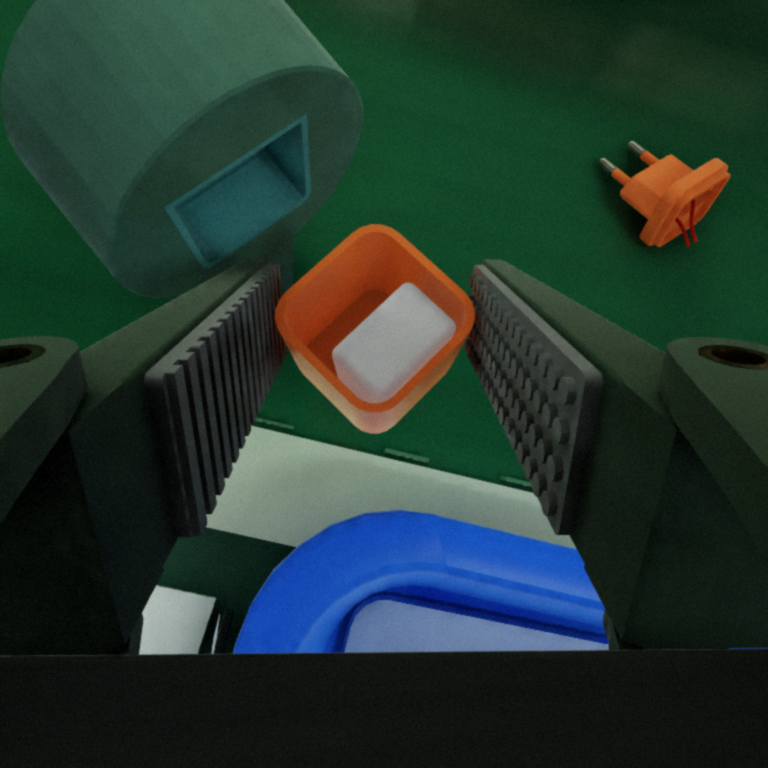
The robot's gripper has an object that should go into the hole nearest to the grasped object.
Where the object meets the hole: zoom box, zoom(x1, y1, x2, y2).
zoom(50, 0, 490, 440)
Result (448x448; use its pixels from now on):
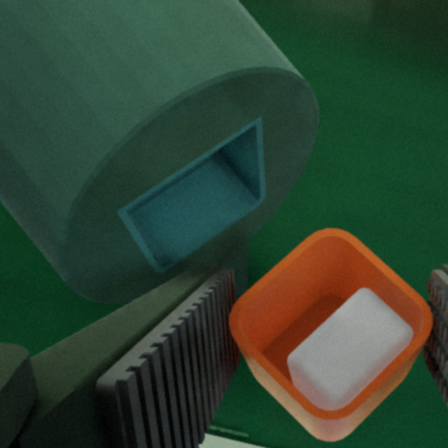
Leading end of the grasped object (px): (281, 298)
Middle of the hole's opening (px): (203, 205)
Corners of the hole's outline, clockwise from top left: (125, 210), (255, 124), (261, 201), (161, 270)
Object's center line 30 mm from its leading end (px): (373, 386)
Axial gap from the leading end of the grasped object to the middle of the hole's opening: 30.5 mm
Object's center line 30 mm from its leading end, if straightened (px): (362, 397)
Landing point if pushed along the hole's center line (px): (200, 199)
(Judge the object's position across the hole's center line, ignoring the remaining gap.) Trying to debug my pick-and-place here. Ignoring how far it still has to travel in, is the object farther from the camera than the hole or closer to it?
Closer
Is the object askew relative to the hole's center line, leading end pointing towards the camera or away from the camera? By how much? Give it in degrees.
Away, 6°
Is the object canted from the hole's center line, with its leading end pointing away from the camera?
Yes
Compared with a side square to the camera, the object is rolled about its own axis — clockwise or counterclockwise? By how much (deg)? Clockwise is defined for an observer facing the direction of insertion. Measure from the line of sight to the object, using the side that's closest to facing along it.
Clockwise, 14°
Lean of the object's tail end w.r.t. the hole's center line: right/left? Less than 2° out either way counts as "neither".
Right
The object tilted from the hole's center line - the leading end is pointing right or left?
Left
